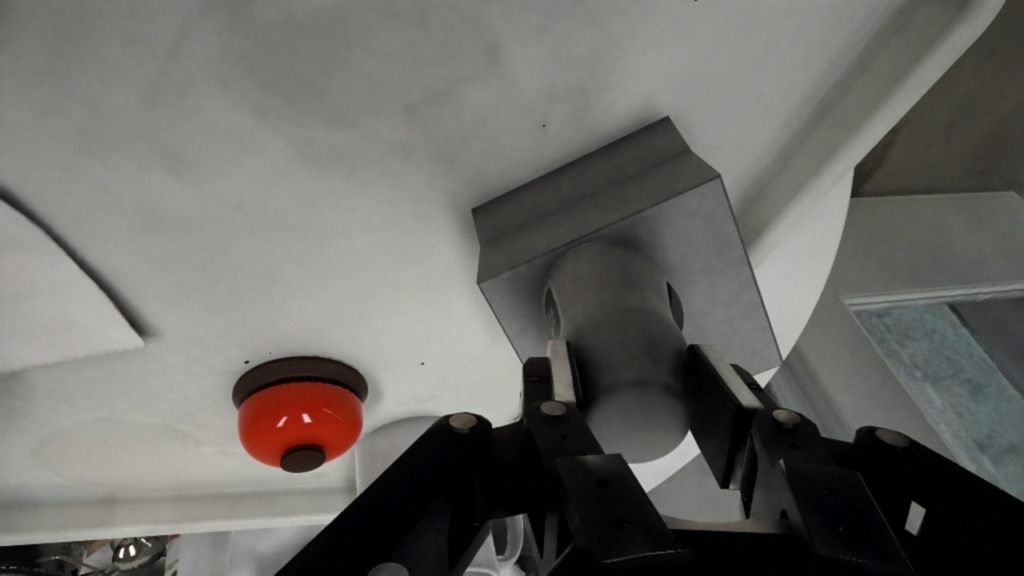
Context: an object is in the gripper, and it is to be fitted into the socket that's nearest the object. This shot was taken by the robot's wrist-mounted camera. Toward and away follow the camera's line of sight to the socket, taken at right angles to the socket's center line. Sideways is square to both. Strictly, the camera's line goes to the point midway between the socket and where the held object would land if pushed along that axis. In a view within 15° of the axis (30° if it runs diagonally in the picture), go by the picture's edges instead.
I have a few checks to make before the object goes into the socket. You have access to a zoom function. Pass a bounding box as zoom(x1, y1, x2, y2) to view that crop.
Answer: zoom(440, 130, 770, 460)
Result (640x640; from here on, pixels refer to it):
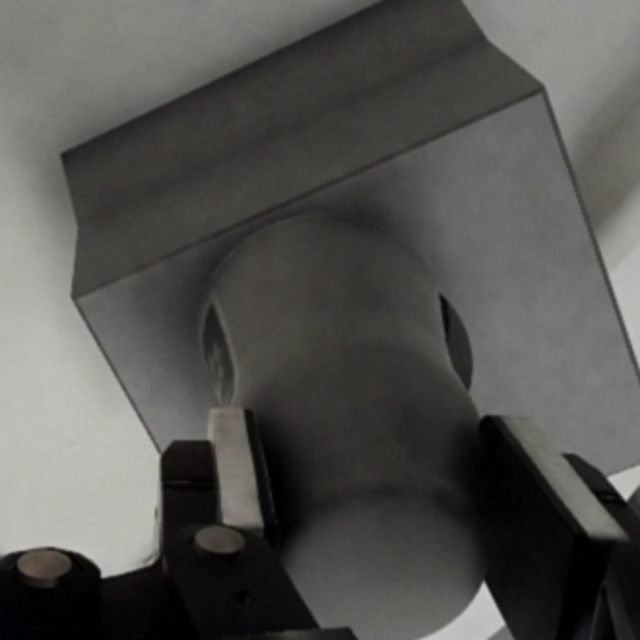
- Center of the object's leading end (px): (318, 325)
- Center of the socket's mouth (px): (343, 380)
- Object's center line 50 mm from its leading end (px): (360, 485)
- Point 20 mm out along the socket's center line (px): (362, 436)
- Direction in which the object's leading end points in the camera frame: [0.02, -0.45, 0.89]
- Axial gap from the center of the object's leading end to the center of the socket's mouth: 1.0 mm
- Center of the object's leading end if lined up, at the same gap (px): (344, 382)
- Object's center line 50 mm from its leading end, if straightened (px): (369, 479)
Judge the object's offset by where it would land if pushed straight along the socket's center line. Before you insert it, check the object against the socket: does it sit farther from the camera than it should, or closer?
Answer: Closer
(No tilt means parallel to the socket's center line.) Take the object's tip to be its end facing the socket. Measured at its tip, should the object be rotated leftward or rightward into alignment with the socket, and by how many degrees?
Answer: Leftward, 2°
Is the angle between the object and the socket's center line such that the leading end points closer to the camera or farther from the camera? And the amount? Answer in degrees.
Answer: Closer, 1°
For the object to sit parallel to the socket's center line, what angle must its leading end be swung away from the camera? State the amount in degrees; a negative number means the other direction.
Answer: +1
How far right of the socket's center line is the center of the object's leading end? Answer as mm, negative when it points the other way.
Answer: -1.2
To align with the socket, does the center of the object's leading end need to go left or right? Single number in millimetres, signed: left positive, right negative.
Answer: -1.2
